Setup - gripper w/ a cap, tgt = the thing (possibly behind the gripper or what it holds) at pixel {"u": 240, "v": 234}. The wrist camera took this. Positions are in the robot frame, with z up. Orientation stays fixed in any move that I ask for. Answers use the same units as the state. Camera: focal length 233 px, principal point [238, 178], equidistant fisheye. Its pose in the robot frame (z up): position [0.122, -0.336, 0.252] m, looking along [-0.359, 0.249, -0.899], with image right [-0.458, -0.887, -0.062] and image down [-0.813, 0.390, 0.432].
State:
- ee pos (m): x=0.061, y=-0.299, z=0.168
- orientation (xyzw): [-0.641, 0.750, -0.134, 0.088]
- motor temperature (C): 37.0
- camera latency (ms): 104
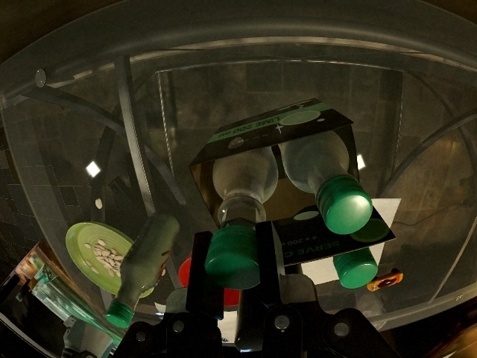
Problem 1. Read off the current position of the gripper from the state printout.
x=0.061, y=-0.299, z=0.168
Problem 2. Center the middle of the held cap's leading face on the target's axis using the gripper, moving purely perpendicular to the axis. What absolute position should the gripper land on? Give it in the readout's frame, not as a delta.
x=0.061, y=-0.299, z=0.168
